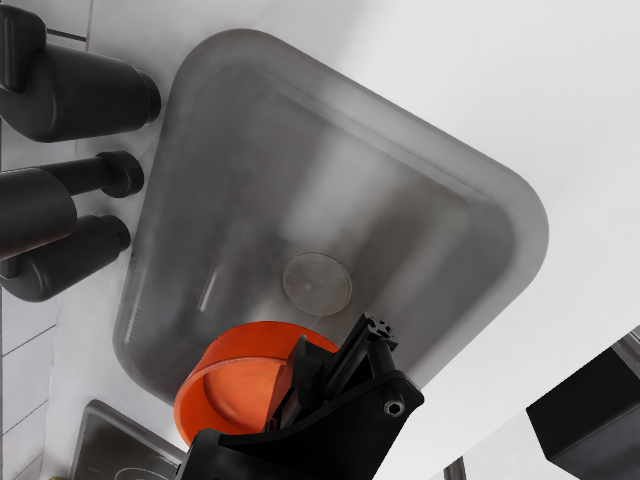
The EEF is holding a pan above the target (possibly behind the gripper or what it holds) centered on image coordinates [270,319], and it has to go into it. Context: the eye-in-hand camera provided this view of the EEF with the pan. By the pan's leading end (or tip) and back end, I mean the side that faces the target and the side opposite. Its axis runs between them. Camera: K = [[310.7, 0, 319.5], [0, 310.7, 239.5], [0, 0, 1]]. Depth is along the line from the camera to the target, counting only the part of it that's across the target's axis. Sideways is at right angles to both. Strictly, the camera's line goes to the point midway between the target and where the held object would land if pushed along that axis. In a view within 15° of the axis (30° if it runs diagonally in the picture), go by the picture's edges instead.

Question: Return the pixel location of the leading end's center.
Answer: (274, 384)
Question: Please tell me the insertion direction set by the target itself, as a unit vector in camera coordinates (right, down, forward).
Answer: [0.24, -0.37, 0.90]
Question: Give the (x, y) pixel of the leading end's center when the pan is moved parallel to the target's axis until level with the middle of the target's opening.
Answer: (281, 370)
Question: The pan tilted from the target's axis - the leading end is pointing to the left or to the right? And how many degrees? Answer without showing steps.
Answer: Left, 12 deg
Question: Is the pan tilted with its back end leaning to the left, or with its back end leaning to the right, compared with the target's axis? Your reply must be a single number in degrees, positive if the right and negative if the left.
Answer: 12
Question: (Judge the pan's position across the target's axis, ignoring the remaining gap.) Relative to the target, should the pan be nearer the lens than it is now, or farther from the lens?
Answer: Nearer
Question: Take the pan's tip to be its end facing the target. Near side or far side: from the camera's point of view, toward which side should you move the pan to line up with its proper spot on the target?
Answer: Near side
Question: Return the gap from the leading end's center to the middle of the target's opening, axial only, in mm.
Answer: 10.5 mm
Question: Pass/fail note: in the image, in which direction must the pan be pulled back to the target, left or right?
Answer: Left
